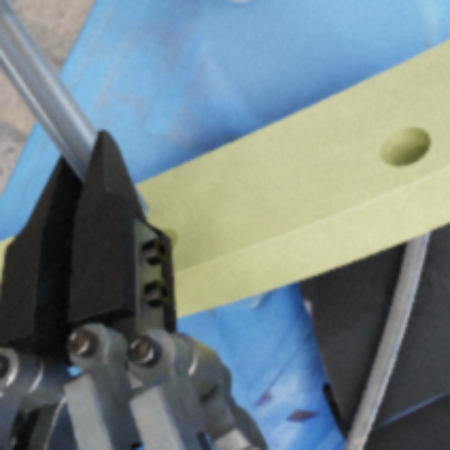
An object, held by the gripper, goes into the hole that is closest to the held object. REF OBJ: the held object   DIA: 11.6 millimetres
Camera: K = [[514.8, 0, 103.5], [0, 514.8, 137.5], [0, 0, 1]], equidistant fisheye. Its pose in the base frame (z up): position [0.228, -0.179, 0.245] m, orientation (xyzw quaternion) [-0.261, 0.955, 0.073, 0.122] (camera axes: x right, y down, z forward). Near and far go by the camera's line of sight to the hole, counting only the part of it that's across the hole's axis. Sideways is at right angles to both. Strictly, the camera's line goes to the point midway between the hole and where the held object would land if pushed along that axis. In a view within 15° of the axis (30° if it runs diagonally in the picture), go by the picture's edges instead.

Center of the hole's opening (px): x=157, y=246
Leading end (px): x=132, y=217
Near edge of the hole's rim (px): x=166, y=257
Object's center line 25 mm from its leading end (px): x=83, y=148
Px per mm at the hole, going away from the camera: 2.0
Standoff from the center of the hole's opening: 10 mm
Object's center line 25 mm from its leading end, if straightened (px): x=79, y=156
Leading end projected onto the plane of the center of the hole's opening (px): x=151, y=240
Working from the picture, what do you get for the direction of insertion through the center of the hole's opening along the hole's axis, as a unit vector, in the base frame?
[-0.78, 0.41, -0.47]
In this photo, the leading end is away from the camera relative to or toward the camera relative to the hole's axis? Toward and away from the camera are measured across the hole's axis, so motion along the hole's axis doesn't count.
Away
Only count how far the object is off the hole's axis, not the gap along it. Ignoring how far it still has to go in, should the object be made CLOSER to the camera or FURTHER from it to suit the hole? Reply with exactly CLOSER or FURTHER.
CLOSER
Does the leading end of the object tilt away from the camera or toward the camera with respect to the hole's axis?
Toward
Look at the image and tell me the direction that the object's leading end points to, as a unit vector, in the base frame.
[-0.81, 0.47, -0.34]
